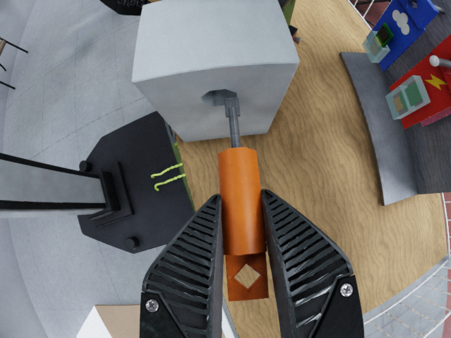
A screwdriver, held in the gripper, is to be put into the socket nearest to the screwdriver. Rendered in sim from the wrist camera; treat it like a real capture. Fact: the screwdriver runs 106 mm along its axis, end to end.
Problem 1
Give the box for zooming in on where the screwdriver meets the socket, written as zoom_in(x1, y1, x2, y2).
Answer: zoom_in(120, 20, 310, 210)
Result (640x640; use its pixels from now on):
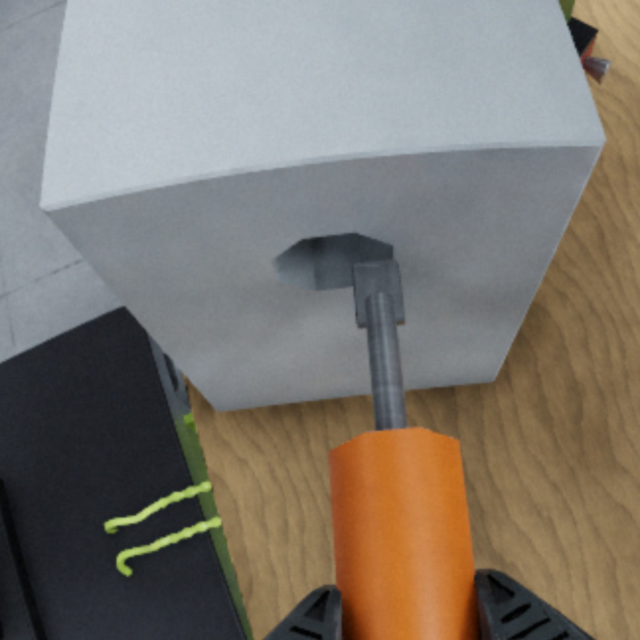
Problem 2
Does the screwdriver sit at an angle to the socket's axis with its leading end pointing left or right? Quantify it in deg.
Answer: 1° right
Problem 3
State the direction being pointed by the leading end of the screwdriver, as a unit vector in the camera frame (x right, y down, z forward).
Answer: [-0.07, -0.94, 0.32]
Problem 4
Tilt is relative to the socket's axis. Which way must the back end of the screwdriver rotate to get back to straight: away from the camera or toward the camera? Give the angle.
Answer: Away from the camera, 11°
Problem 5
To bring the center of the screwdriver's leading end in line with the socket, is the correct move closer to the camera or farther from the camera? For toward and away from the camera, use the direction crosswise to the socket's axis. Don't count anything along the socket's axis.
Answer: Farther
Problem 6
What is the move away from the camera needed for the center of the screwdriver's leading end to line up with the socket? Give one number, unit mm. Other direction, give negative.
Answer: 2.3
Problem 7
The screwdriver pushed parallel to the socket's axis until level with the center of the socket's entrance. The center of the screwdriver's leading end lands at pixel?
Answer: (373, 253)
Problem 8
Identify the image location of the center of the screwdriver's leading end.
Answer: (374, 262)
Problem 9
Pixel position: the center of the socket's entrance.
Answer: (334, 263)
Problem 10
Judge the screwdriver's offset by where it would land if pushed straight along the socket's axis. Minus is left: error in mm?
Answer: 7.0 mm
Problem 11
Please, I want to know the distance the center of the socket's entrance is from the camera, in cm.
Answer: 12.9 cm
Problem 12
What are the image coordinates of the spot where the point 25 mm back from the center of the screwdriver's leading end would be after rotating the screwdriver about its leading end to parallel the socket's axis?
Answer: (391, 400)
